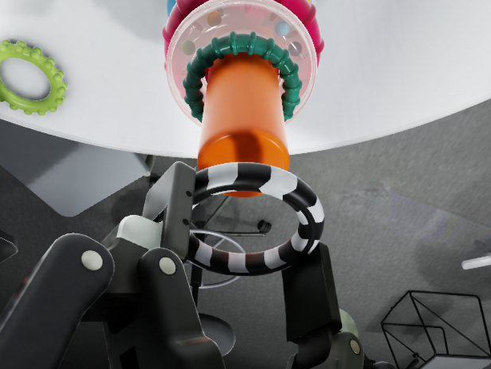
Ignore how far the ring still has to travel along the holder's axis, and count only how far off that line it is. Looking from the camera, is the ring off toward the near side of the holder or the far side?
Near side
